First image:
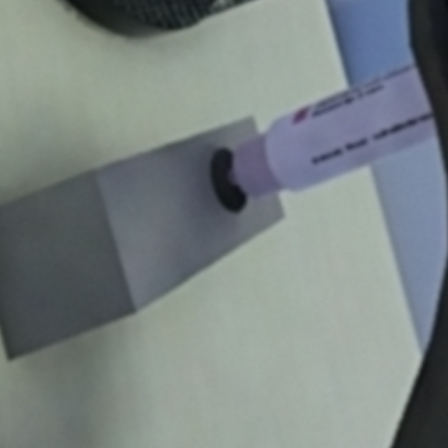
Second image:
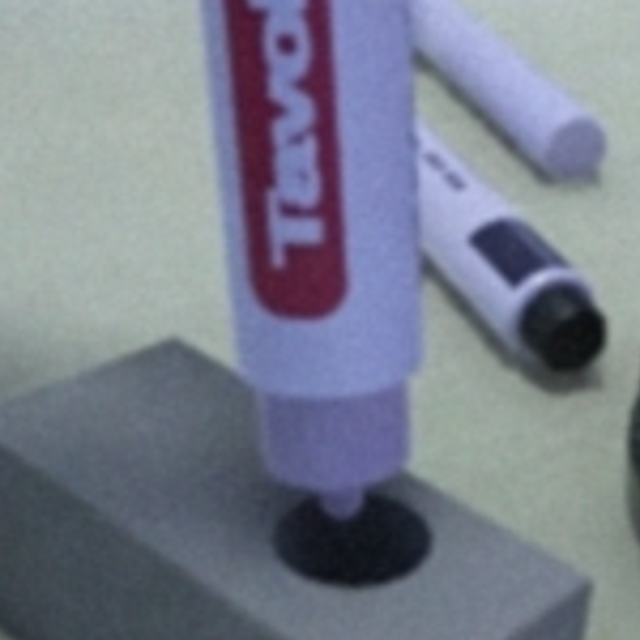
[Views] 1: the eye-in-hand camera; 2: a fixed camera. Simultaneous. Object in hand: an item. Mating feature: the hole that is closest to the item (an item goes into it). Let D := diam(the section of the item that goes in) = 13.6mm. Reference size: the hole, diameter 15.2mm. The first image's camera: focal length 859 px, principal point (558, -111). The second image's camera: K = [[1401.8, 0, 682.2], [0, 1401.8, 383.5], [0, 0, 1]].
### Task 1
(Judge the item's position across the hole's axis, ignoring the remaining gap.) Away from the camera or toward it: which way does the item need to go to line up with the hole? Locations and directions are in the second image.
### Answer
toward
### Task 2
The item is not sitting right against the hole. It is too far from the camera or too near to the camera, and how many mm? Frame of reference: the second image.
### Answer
Too far from the camera, by 1.5 mm.
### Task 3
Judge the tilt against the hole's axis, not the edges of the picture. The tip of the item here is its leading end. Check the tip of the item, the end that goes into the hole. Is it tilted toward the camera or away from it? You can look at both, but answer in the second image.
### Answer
Toward the camera
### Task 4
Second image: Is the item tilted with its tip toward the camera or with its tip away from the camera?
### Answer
It's tilted 7.3° with its tip toward the camera.
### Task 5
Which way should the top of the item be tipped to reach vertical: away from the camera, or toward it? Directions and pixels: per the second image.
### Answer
toward
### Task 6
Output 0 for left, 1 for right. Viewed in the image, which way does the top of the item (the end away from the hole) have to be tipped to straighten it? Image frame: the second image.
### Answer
1
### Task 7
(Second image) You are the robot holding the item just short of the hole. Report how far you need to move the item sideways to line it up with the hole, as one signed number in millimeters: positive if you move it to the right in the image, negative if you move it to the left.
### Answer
+1.1 mm
